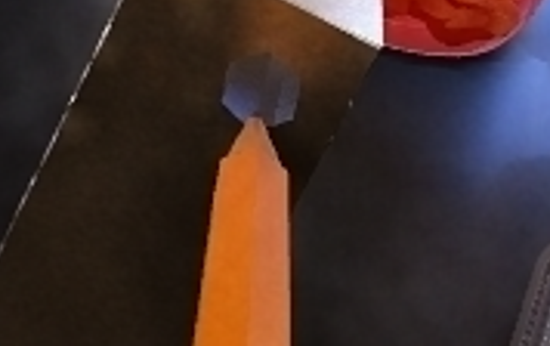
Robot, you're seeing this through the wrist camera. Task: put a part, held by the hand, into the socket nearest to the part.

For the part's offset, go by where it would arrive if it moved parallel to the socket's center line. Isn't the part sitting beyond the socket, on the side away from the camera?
Yes
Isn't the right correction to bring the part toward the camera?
Yes
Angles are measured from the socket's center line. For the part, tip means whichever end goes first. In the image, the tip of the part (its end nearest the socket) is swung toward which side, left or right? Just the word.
left
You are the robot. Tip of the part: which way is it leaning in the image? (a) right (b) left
b
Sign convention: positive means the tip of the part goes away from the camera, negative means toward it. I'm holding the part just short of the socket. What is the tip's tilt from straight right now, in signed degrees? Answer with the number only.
4.5
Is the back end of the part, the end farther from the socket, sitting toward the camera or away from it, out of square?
Toward the camera
